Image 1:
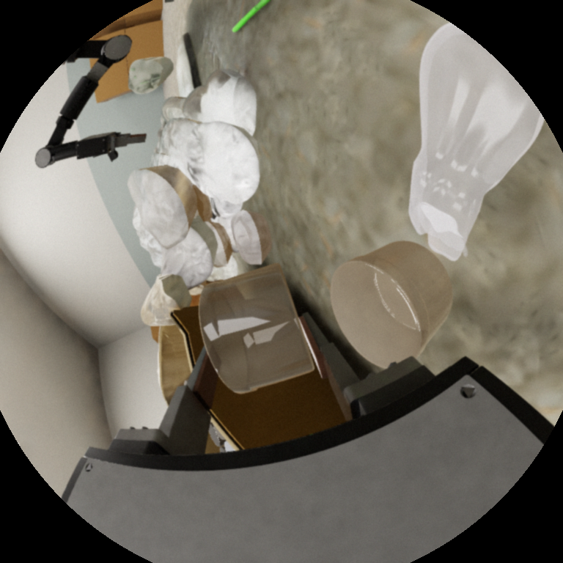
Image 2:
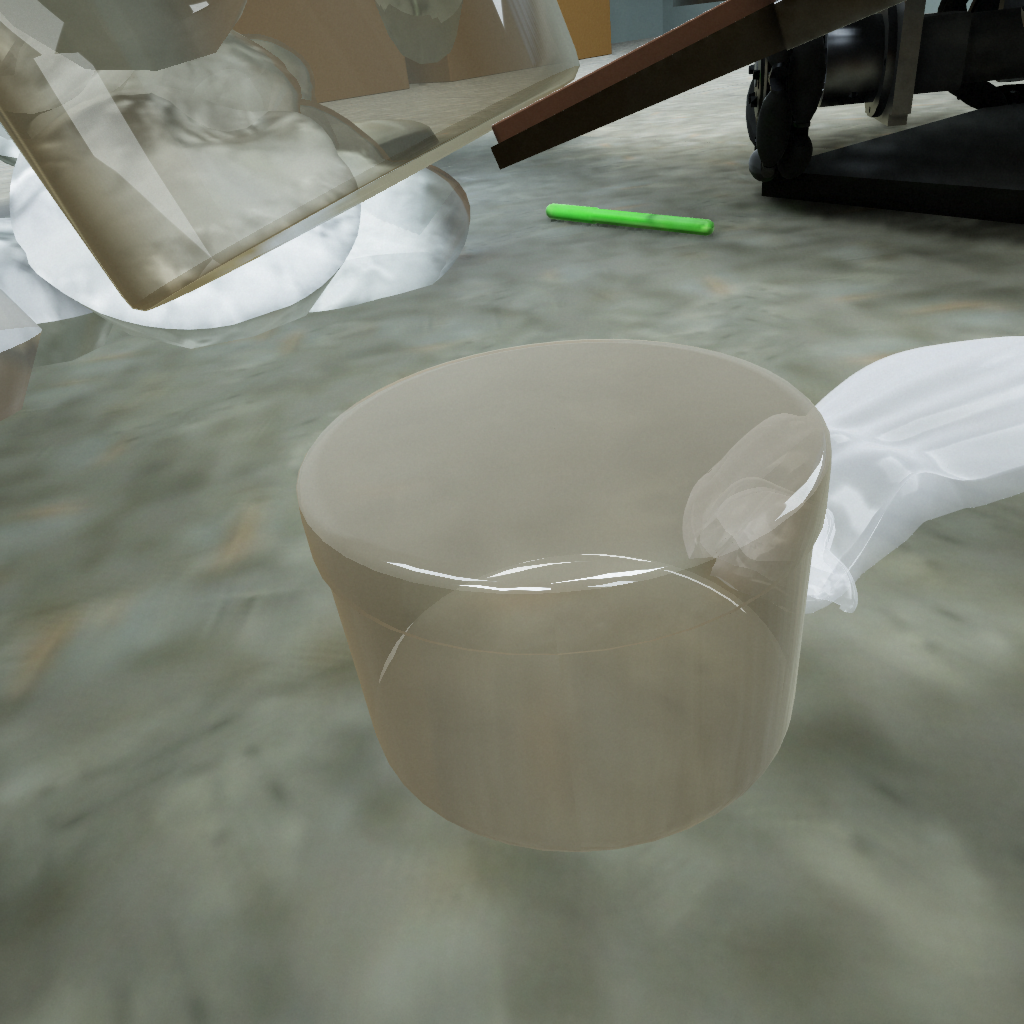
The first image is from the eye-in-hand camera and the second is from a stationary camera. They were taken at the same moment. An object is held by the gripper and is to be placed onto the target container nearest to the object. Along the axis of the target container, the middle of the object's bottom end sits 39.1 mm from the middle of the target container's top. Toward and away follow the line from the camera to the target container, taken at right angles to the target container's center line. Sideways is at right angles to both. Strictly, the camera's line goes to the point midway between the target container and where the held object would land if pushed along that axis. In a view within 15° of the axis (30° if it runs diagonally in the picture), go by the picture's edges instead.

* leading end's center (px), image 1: [297, 316]
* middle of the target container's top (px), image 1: [368, 320]
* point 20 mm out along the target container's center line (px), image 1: [349, 333]
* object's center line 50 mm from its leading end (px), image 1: [238, 334]
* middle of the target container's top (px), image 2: [554, 428]
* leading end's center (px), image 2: [360, 197]
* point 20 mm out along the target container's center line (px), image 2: [544, 321]
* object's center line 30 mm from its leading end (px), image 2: [270, 28]
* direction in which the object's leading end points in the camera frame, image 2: [0.44, 0.82, 0.38]
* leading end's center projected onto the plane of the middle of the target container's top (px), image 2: [399, 393]
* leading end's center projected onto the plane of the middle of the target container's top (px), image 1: [334, 295]
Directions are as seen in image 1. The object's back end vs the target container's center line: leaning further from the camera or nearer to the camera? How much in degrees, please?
further, 18°
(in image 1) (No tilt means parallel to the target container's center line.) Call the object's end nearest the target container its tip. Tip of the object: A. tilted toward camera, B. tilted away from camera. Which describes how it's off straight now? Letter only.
A
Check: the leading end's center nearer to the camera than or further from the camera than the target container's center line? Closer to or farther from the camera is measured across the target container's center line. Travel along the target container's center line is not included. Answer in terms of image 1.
further
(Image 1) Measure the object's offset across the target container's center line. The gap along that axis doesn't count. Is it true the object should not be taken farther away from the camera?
Yes
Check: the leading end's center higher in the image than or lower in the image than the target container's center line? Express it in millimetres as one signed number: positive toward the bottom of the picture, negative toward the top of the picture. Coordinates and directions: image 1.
-32
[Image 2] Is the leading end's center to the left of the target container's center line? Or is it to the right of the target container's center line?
left
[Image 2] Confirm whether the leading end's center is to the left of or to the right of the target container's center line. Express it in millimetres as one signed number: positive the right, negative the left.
-29
